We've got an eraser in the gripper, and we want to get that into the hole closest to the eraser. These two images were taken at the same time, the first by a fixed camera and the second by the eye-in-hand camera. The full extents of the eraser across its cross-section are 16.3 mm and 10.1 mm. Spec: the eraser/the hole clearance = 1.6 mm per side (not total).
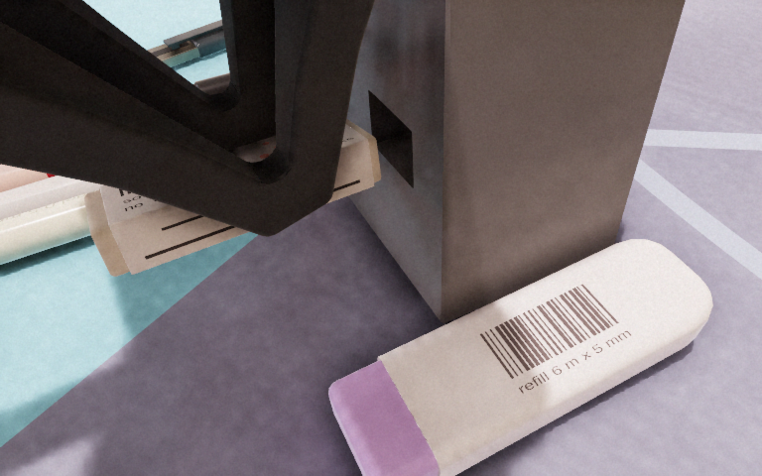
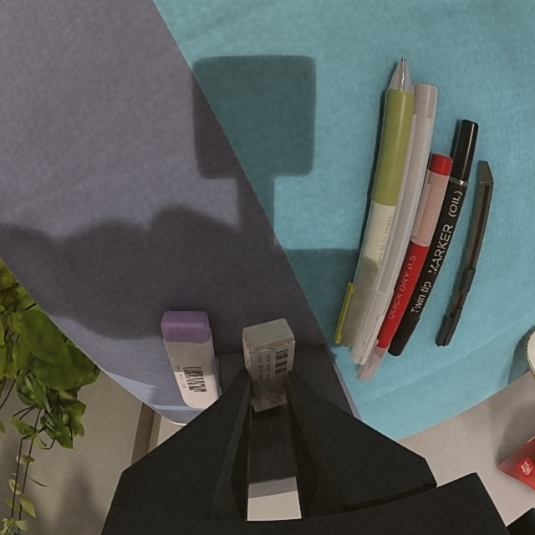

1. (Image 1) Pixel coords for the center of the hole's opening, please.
(390, 138)

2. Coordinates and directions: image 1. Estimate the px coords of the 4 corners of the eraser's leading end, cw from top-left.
(342, 113), (377, 136), (383, 181), (348, 154)

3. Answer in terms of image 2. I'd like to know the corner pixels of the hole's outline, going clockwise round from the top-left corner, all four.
(245, 397), (283, 392), (289, 414), (249, 420)

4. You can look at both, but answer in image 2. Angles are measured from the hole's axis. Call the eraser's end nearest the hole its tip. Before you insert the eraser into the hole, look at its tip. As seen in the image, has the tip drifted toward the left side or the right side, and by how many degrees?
The right side, 3 degrees

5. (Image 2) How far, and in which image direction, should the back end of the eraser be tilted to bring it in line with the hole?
3° to the right

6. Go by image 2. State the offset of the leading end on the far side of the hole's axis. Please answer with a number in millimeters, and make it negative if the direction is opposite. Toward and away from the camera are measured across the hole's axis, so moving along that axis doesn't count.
0.2

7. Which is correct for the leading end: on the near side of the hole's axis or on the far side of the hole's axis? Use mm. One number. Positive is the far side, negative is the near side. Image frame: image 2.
0.2

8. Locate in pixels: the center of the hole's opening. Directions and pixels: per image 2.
(267, 406)

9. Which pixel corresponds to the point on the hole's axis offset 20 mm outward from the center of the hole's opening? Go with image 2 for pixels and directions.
(269, 386)

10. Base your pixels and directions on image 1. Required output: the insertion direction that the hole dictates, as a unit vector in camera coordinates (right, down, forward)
[0.90, -0.33, 0.28]

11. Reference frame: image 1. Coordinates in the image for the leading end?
(362, 146)

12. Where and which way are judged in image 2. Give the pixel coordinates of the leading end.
(268, 400)

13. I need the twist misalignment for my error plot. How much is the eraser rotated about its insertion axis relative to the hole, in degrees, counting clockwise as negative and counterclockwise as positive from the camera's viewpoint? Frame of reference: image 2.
8°

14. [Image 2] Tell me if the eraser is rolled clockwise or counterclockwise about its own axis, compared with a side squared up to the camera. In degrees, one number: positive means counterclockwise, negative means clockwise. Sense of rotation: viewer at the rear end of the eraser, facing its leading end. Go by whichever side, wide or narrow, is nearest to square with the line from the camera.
19

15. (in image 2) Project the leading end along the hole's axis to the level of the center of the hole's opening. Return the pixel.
(267, 406)

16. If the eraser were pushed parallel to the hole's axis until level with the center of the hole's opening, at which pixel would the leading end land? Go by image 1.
(389, 137)

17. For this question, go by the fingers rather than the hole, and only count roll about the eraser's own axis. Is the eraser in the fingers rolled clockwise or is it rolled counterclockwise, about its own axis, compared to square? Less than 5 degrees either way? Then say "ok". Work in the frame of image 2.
Counterclockwise

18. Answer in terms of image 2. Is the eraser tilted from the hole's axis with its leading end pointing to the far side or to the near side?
Far side

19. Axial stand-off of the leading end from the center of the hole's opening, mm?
6.1 mm

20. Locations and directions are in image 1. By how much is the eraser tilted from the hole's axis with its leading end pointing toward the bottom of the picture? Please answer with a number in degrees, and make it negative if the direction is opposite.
-1
